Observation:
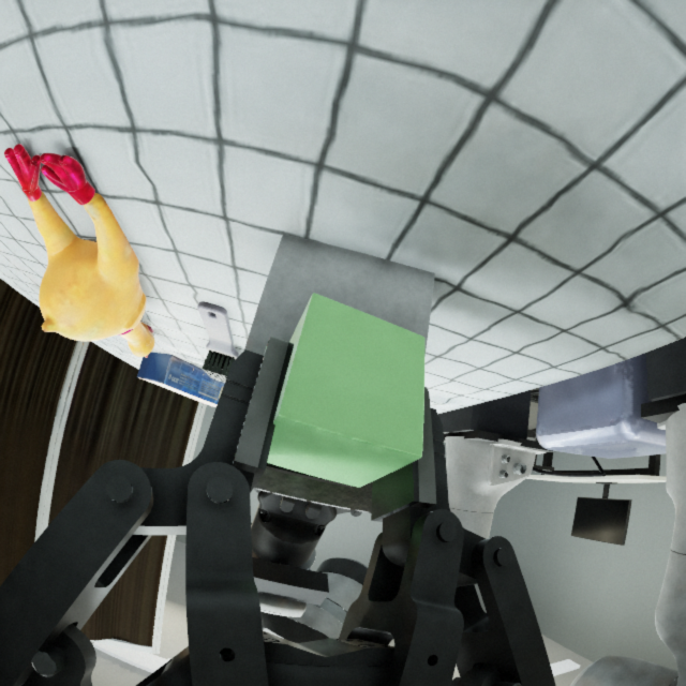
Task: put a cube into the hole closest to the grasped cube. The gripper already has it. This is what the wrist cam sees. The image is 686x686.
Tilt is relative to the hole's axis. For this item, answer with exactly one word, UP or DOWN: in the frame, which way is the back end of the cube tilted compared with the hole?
UP
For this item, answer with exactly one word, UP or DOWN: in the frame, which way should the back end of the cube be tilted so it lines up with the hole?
DOWN
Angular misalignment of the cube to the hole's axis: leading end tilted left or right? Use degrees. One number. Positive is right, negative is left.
-15
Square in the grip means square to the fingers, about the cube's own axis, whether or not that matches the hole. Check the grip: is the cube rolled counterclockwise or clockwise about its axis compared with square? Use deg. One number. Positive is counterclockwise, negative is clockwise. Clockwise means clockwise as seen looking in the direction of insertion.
-2
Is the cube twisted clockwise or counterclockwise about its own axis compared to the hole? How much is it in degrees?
2° clockwise
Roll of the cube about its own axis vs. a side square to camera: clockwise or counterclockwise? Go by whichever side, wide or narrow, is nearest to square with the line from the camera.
Counterclockwise
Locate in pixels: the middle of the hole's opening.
(315, 426)
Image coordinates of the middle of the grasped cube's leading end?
(318, 421)
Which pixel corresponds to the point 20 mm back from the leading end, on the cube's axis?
(341, 396)
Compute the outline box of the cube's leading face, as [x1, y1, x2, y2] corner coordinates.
[252, 358, 372, 488]
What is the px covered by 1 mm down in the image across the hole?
2.6
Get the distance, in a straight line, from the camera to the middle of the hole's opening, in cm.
13.5 cm
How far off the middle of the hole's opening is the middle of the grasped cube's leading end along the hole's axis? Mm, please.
Unclear from nearly end-on: roughly 16 to 30 mm. A side view would settle it.
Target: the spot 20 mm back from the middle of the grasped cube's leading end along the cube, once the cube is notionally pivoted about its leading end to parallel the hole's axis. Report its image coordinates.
(323, 416)
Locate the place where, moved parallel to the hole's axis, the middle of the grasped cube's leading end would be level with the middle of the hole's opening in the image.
(315, 425)
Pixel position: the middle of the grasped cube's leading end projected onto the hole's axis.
(319, 422)
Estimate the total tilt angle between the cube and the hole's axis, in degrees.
22
